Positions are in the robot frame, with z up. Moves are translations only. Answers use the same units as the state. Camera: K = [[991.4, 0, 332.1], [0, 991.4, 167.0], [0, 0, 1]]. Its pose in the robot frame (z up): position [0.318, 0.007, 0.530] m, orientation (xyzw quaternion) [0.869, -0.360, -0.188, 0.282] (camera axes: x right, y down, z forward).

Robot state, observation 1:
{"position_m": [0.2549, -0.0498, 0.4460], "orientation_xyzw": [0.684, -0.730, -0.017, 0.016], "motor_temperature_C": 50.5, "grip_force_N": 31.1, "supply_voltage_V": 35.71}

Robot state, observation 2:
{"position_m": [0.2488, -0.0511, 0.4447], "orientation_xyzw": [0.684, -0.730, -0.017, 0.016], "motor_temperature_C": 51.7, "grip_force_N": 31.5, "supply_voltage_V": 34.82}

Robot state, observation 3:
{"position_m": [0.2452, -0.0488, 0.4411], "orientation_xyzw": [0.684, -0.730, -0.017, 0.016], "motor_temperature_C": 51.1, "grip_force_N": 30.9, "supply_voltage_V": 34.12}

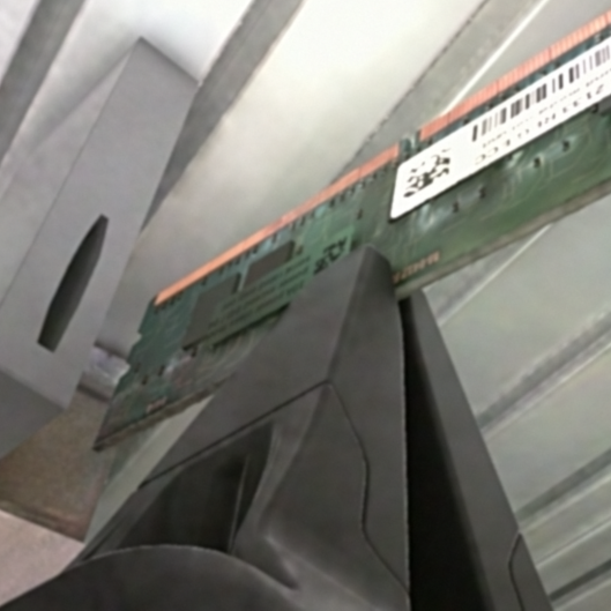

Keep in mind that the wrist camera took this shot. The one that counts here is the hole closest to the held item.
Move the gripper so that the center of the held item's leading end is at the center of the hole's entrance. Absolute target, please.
[0.2417, -0.0358, 0.4269]
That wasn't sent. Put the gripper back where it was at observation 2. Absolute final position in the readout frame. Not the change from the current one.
[0.2488, -0.0511, 0.4447]
